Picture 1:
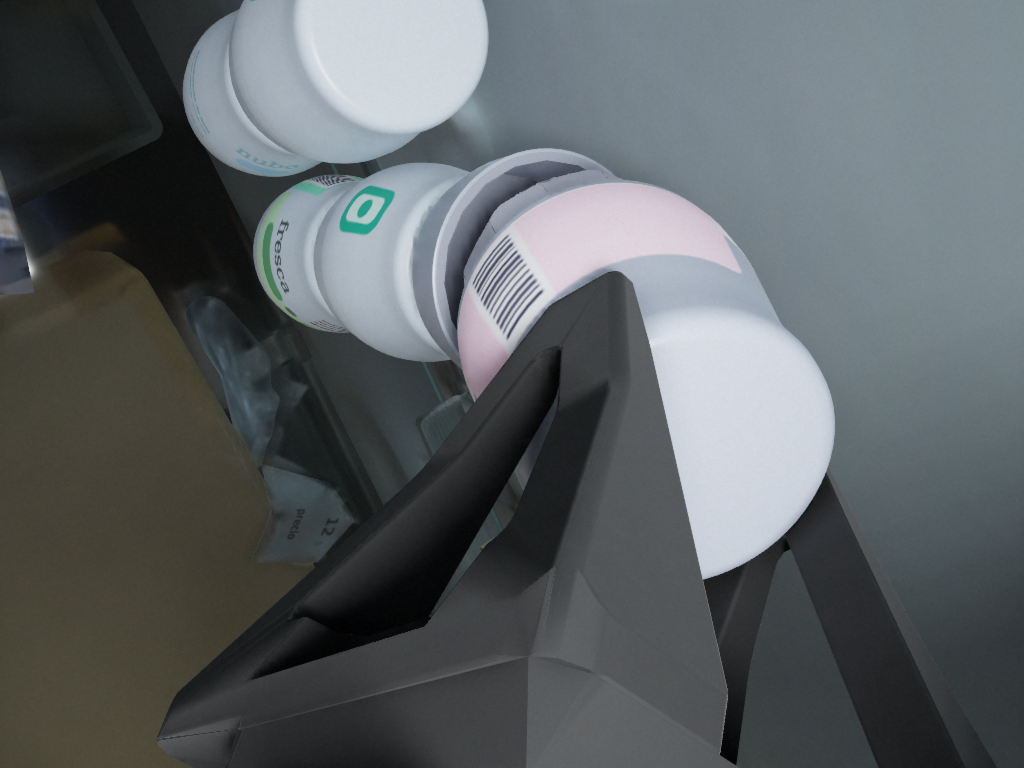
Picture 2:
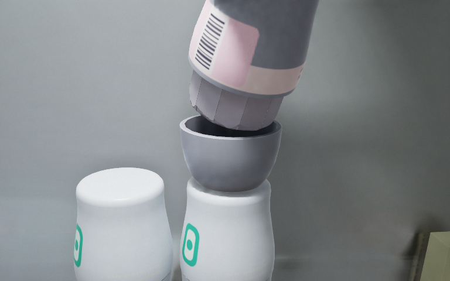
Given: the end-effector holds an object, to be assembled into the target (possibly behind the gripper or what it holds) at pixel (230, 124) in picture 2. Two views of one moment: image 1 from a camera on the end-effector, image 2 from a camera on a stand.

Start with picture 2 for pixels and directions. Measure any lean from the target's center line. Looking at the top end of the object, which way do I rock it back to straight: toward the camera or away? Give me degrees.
Away from the camera, 20°

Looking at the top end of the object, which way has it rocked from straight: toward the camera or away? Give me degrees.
Toward the camera, 20°

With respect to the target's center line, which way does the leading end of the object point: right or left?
left
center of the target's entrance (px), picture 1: [550, 276]
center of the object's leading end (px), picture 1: [575, 279]
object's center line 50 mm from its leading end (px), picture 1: [645, 392]
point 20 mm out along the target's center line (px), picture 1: [597, 280]
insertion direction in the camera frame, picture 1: [-0.43, -0.14, 0.89]
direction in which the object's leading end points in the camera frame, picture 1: [-0.17, -0.45, 0.87]
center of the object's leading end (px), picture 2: [232, 103]
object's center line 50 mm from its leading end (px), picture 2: [260, 11]
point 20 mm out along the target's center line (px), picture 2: [231, 86]
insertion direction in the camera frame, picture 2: [-0.02, 0.96, 0.29]
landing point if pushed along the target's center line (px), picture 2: [231, 124]
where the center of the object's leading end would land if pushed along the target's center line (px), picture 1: [550, 277]
